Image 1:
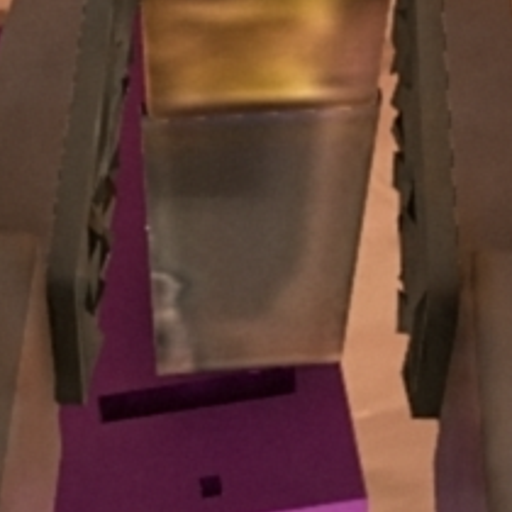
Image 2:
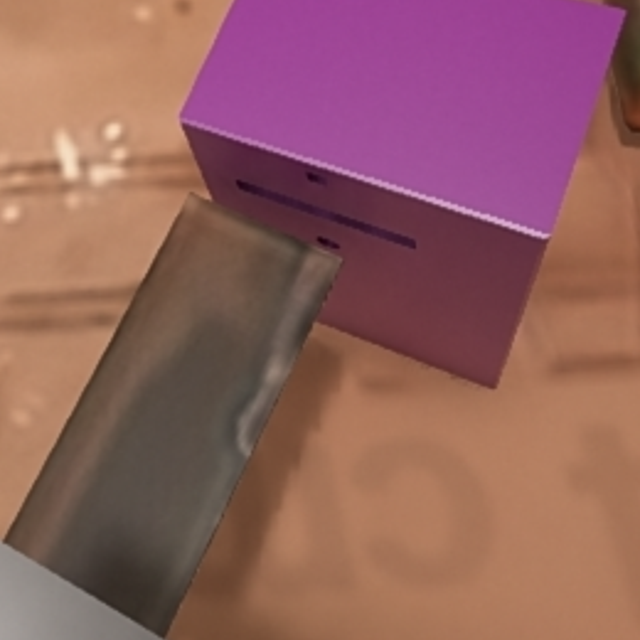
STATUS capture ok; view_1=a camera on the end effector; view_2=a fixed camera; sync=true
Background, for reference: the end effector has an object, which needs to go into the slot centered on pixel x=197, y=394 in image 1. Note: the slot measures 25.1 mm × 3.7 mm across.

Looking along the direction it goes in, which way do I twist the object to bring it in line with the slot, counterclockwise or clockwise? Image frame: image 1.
Twist it 4° counterclockwise.
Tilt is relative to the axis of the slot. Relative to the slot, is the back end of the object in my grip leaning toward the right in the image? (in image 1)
Yes
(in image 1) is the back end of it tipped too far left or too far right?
right
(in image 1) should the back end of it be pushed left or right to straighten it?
left
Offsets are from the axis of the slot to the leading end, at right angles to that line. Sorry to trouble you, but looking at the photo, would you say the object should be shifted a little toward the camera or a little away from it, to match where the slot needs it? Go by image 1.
toward
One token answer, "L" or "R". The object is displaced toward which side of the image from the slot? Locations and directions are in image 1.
R
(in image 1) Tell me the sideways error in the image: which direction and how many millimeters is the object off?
Right, 6.9 mm
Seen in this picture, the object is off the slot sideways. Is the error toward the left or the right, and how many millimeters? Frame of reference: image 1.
Toward the right, 6.9 mm
